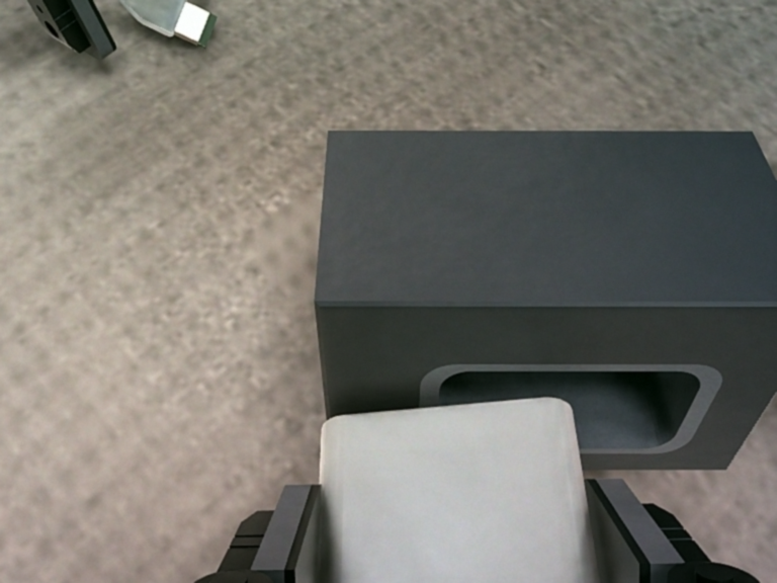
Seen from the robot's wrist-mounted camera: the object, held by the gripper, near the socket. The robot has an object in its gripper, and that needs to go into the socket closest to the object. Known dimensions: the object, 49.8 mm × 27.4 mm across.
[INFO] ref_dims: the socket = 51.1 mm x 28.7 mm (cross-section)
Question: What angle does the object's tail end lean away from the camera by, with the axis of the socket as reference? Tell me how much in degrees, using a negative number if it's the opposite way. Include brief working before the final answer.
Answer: If it were straight, the object would be seen about 59° from end-on
It's seen about 65° from end-on
Its tail end leans 65 - 59 = 6° away from the camera, so its leading end points towards the camera
Answer: +6
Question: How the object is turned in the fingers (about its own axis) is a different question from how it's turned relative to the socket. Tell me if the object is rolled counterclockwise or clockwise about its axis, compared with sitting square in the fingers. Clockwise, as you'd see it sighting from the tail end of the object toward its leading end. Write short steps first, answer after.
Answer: Across its leading end, its midline runs from (331, 444) to (571, 424)
Square in the fingers, that would run from (328, 438) to (569, 431)
So it's rolled about 8° counterclockwise
Answer: Counterclockwise
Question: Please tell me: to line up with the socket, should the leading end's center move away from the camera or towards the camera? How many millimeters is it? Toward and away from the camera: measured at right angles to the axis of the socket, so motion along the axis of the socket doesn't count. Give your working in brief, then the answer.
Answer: Leading end at (448, 435), socket at (562, 412)
Gap along the axis ≈ 2.4 mm
Pushed straight in, it lands at (448, 425)
Its miss has a component of 2.2 px away from the camera
Scale that way ≈ 2.61 px/mm
Offset = 2.2 / 2.61 = 0.8 mm
Answer: Towards, 0.8 mm
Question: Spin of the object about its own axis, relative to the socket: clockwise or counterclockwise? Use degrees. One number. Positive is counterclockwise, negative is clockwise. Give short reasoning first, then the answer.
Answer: Across its leading end, its midline runs from (331, 444) to (571, 424)
Matched to the socket, that would run from (328, 436) to (569, 433)
So it's rolled about 10° counterclockwise
Answer: +10
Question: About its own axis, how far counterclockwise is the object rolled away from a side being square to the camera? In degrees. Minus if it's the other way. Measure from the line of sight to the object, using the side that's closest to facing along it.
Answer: +5
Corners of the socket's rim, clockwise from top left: (441, 371), (708, 371), (668, 448), (434, 448)
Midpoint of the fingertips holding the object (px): (454, 538)
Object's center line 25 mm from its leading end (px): (456, 556)
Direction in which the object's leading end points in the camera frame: [-0.01, -0.81, 0.58]
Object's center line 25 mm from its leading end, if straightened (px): (455, 551)
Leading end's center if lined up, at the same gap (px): (564, 422)
